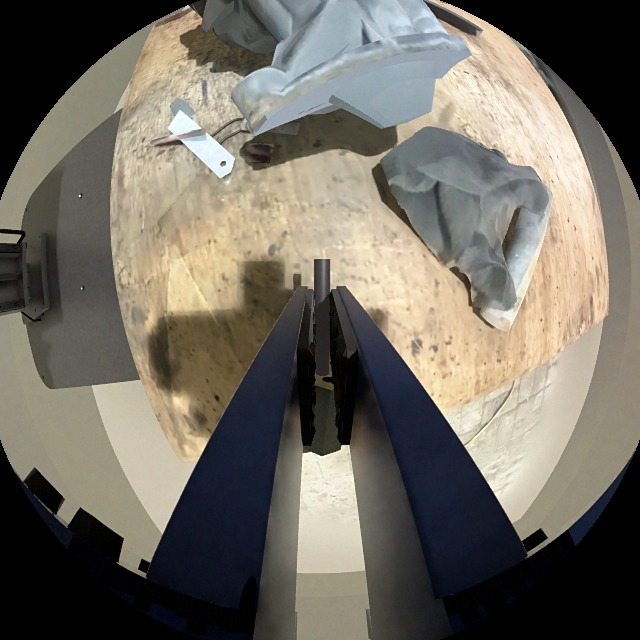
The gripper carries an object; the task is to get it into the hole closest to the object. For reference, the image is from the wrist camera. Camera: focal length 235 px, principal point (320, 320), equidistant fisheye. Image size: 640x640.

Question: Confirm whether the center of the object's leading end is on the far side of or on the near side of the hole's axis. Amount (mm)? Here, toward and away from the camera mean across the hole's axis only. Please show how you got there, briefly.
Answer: Leading end at (322, 372), hole at (329, 379)
Gap along the axis ≈ 4.7 mm
Pushed straight in, it lands at (321, 382)
Its miss has a component of 4.1 px to the near side
Scale that way ≈ 0.92 px/mm
Offset = 4.1 / 0.92 = 4.5 mm
So: 4.5 mm to the near side

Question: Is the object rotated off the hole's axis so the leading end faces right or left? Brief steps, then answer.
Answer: Leading end at (322, 372)
30 mm back along its center line: (322, 300)
If it were straight, that would be at (330, 299)
The difference has a component of 7.7 px left
At about 2.66 px/mm, that's 7.7 / 2.66 = 2.9 mm
Its back end leans asin(2.9 / 30) = 6° that way, so its leading end points right
So: right

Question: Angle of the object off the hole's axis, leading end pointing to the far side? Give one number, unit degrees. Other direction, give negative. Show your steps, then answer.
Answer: If it were straight, the object would be seen about 69° from end-on
It's seen about 61° from end-on
Its back end leans 69 - 61 = 8° to the near side, so its leading end points to the far side
So: +8
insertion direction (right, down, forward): [-0.10, 0.98, 0.15]
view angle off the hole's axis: 67°
